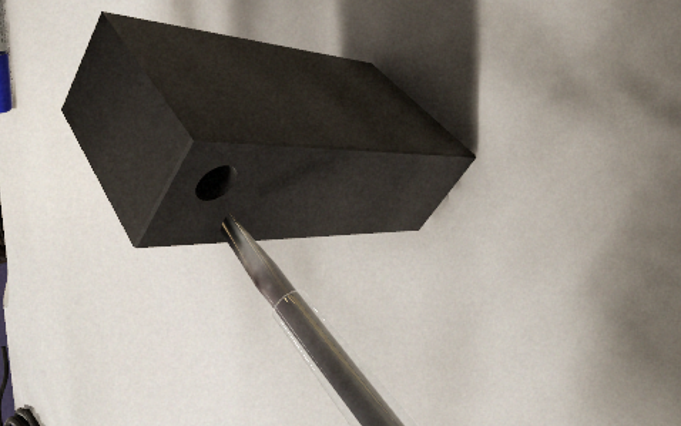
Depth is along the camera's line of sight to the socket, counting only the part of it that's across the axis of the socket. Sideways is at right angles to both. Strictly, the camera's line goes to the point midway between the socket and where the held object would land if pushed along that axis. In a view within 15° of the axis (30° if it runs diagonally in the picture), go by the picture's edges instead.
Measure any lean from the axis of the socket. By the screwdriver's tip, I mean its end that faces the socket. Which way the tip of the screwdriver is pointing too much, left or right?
It points too much to the left.

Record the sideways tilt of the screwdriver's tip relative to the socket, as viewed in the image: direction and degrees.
Left, 3°

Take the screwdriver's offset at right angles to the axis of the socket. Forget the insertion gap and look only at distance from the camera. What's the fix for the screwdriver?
Move it toward the camera.
